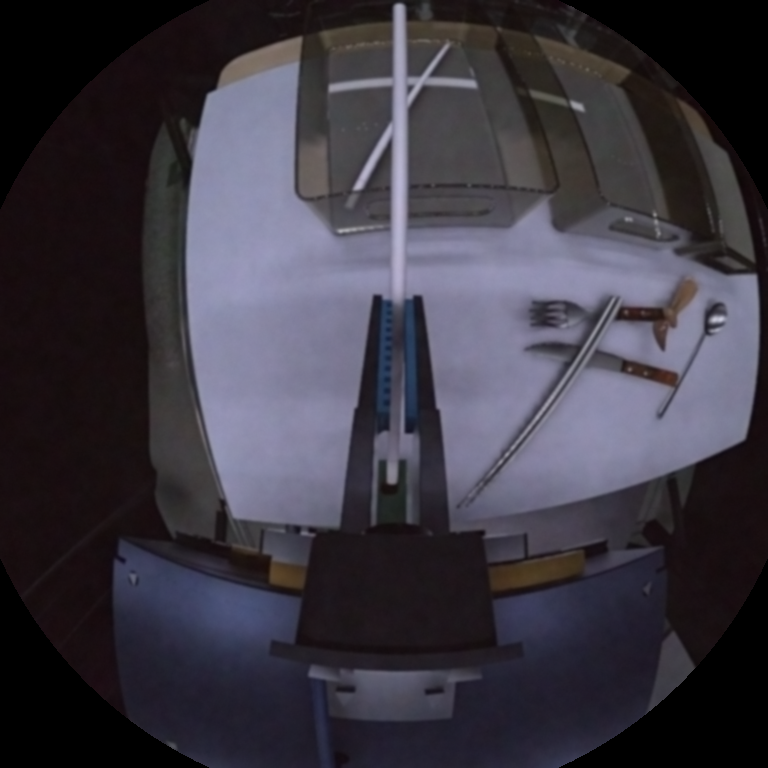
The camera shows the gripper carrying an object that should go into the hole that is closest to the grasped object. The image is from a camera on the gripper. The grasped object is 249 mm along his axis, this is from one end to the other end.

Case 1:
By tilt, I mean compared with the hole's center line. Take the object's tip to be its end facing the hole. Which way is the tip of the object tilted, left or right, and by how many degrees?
Left, 4 degrees

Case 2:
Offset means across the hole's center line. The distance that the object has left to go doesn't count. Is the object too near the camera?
No

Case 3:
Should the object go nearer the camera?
Yes

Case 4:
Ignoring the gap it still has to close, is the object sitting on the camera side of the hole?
No

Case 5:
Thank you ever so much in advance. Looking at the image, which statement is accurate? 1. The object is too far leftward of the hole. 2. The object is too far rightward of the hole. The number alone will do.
2

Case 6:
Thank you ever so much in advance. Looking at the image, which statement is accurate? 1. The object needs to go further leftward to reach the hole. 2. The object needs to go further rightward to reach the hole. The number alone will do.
1

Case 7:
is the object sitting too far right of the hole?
yes

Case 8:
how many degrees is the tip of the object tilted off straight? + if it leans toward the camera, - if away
-3°
